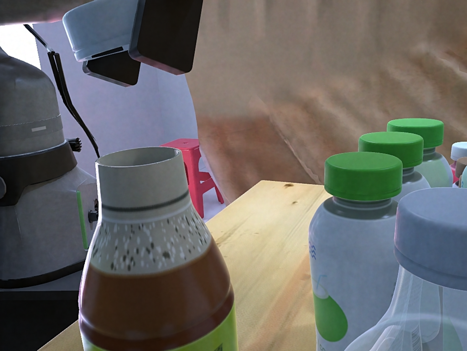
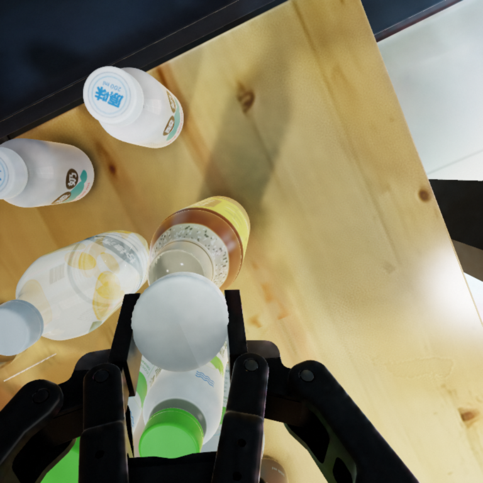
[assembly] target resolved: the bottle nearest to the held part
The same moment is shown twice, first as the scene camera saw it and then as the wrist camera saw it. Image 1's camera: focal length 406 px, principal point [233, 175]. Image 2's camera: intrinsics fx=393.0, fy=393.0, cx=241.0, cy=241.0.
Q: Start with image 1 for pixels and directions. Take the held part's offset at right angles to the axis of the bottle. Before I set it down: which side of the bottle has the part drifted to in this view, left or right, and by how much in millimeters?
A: Right, 1 millimeter
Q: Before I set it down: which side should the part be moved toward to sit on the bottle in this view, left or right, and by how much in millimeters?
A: Left, 1 millimeter
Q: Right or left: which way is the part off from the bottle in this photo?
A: It's off to the right.
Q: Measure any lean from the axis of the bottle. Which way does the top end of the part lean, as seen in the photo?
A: Left
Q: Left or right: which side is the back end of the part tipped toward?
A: Left
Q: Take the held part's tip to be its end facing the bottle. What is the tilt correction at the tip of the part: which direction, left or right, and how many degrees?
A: Left, 12°
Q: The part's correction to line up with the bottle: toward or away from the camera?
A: Toward
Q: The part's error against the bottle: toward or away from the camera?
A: Away
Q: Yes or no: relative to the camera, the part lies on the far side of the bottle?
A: Yes
